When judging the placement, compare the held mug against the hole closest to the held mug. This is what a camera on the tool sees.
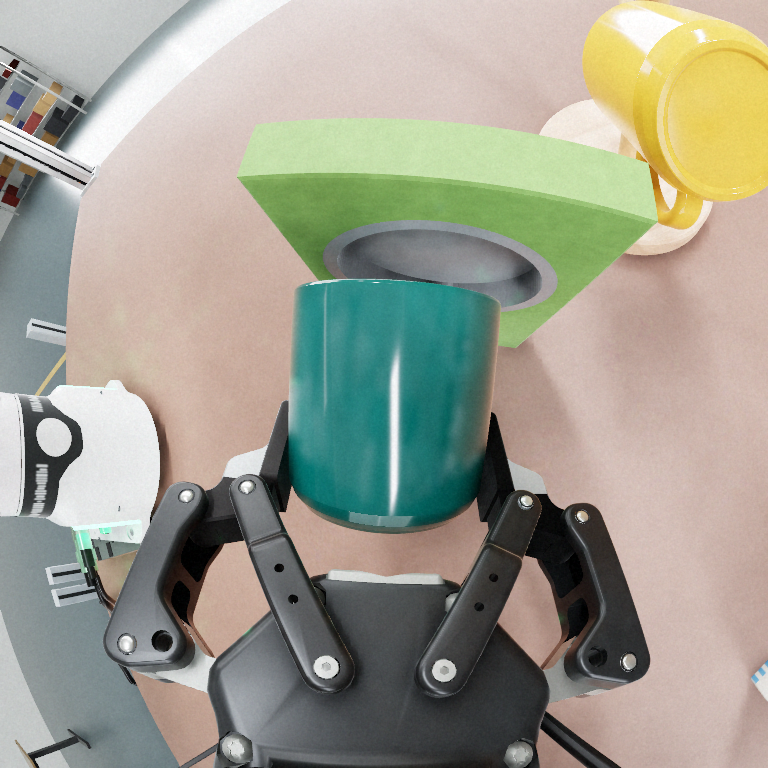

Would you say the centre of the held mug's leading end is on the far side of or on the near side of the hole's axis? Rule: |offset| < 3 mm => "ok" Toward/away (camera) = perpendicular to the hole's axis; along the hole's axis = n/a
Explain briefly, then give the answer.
Leading end at [397, 296], hole at [439, 278]
Gap along the axis ≈ 11.3 mm
Pushed straight in, it lands at [401, 267]
Its miss has a component of 5.9 px to the near side
Scale that way ≈ 0.98 px/mm
Offset = 5.9 / 0.98 = 6.0 mm
Answer: Near side

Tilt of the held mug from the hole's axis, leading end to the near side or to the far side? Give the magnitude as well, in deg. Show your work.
If it were straight, the held mug would be seen about 73° from end-on
It's seen about 83° from end-on
Its rear end leans 83 - 73 = 10° to the far side, so its leading end points to the near side
Answer: Near side, 10 deg

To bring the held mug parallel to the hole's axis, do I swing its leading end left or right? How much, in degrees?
Right, 4 deg

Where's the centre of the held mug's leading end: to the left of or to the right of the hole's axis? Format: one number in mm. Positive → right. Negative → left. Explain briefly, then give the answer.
Leading end at [397, 296], hole at [439, 278]
Gap along the axis ≈ 11.3 mm
Pushed straight in, it lands at [401, 267]
Its miss has a component of 38.6 px left
Scale that way ≈ 2.73 px/mm
Offset = 38.6 / 2.73 = 14.1 mm
Answer: -14.1

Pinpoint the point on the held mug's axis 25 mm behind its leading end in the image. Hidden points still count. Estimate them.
[392, 367]

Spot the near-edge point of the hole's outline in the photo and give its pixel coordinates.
[451, 231]

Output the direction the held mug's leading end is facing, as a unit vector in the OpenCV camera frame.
[0.07, -0.99, -0.10]

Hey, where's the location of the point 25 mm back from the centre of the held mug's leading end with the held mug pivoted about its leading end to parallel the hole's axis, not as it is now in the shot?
[387, 366]
